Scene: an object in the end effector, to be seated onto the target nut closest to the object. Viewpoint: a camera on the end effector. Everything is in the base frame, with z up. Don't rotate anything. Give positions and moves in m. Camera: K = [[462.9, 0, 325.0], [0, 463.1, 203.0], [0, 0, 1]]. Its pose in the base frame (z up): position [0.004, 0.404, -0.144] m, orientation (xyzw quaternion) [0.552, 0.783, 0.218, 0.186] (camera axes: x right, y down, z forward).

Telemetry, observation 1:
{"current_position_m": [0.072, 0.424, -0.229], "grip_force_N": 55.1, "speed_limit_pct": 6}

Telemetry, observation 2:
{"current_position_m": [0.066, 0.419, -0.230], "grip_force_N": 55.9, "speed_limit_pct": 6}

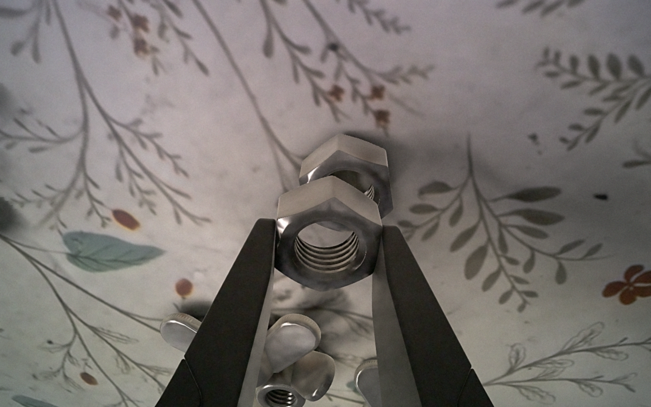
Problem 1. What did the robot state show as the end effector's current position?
[0.066, 0.419, -0.230]

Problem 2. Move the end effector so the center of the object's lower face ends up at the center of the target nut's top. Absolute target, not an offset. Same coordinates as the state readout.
[0.064, 0.424, -0.240]

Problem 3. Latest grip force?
55.9 N
